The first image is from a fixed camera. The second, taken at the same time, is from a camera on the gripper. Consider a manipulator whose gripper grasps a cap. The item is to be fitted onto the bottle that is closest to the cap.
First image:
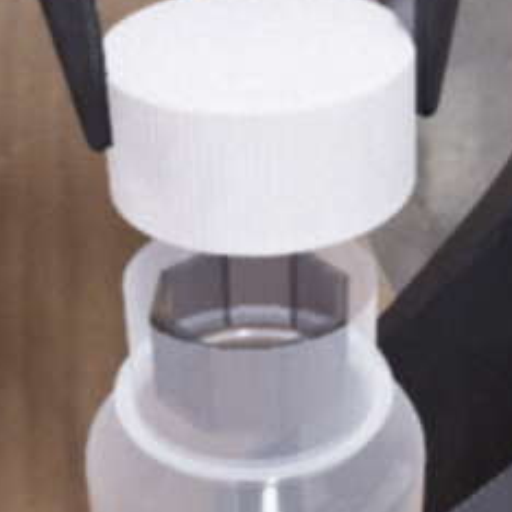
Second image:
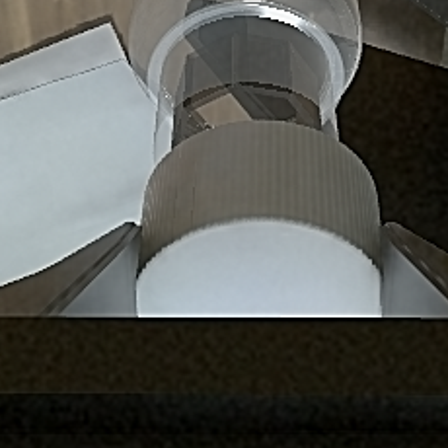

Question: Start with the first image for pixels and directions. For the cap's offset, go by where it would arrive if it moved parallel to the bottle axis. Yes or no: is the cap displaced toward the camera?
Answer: No

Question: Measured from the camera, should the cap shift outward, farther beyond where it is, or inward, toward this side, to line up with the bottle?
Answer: Inward

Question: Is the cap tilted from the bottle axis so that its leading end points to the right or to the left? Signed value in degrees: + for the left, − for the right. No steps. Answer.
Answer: -1

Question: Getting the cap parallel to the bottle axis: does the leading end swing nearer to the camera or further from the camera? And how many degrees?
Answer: 0°

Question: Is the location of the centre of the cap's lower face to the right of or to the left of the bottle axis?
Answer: right

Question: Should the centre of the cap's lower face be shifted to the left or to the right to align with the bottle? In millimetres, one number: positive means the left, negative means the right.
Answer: 2.1
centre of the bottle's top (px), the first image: (250, 293)
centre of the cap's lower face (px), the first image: (263, 177)
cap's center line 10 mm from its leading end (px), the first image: (259, 102)
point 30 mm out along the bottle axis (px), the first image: (242, 73)
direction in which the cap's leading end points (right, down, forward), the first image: [0.02, 0.86, 0.52]
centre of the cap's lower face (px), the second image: (260, 206)
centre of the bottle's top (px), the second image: (245, 141)
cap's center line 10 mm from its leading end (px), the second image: (260, 262)
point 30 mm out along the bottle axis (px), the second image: (245, 300)
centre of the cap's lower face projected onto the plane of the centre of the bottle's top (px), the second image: (259, 132)
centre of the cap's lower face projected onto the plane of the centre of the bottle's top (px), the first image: (266, 283)
